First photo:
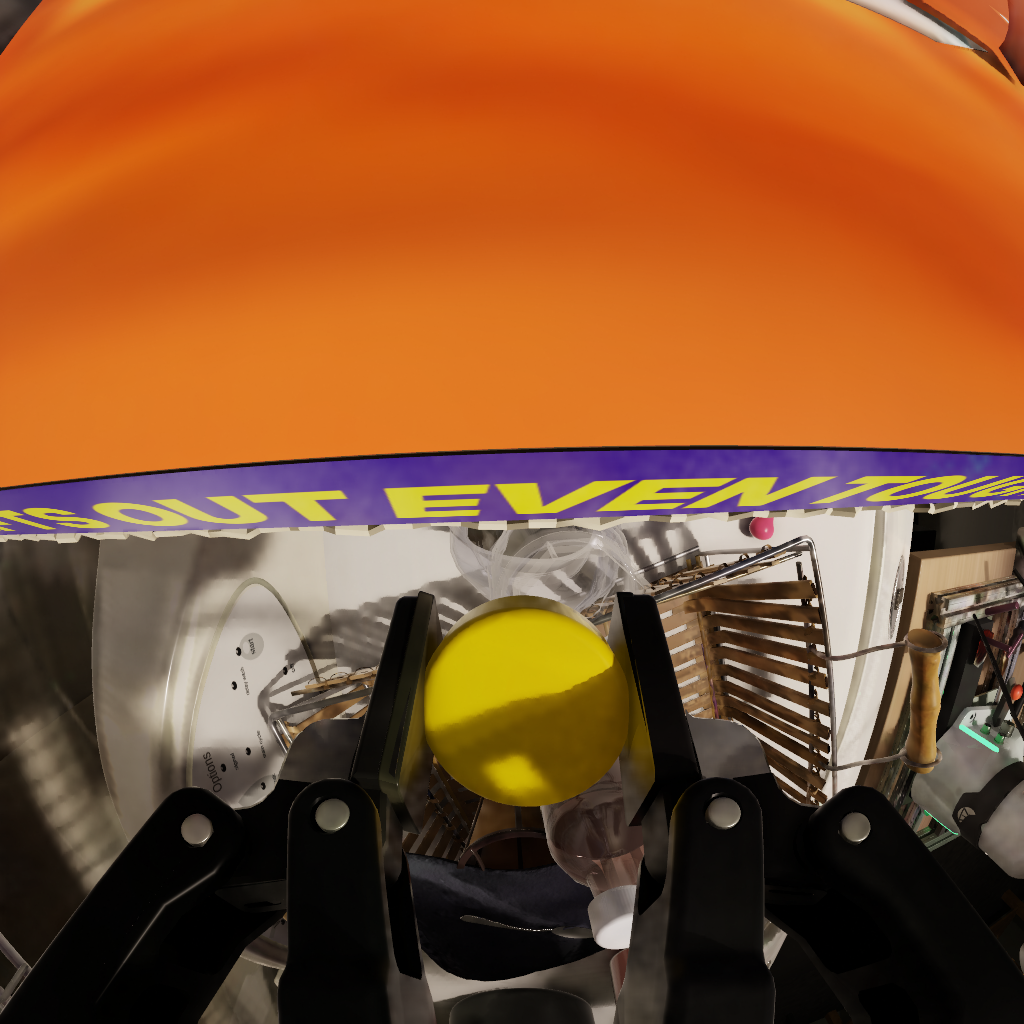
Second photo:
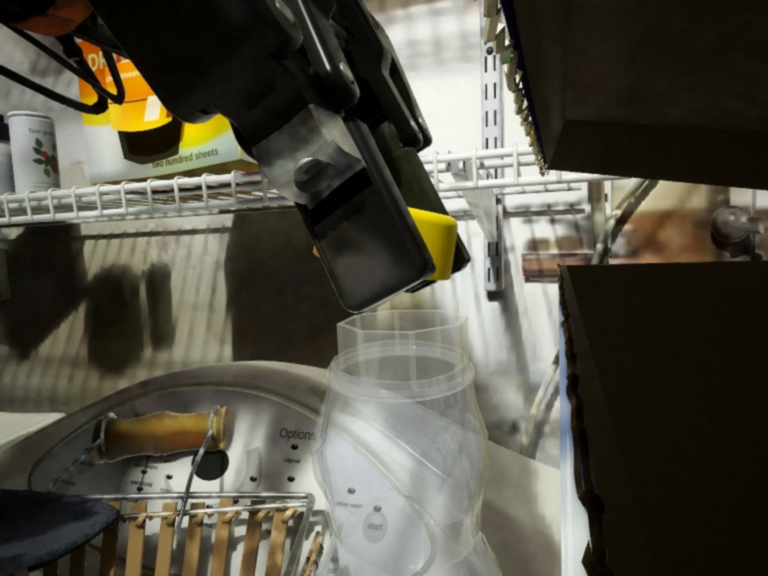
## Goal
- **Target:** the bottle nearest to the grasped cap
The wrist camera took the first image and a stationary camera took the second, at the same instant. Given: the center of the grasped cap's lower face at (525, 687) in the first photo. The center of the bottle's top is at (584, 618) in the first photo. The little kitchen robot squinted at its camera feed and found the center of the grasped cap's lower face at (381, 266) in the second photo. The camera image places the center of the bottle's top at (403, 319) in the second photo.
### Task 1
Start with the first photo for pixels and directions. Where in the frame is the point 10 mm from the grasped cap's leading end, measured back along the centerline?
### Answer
(525, 703)
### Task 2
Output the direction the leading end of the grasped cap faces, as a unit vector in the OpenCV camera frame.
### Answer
[0.03, 0.07, 1.00]
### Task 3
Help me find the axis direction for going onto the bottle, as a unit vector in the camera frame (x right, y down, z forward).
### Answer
[-0.03, -0.15, 0.99]
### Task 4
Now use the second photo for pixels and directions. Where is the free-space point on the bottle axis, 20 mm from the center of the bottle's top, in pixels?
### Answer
(399, 232)
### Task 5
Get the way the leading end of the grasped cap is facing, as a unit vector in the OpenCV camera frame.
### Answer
[-0.17, 0.98, 0.14]
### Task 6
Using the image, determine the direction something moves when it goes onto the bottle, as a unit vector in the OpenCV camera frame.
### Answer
[0.05, 0.99, 0.12]
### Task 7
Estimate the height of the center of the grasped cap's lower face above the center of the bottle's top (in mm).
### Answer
11.4
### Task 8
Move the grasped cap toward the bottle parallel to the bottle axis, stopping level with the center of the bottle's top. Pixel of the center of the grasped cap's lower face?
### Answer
(384, 309)
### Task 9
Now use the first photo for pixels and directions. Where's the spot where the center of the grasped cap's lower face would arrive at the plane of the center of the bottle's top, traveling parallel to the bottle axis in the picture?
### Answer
(522, 662)
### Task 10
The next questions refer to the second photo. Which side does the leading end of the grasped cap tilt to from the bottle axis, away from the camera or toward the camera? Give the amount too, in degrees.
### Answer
1.2° away
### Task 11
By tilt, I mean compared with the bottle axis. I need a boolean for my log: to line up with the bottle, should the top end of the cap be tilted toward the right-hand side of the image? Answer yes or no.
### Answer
no
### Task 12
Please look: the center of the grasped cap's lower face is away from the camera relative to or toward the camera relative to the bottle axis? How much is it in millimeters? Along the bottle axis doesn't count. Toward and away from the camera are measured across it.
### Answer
15.2 mm away
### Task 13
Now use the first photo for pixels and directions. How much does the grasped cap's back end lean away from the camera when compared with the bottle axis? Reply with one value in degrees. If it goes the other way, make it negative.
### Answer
-12.7
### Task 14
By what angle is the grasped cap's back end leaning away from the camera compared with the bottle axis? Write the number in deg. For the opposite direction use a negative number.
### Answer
-12.7
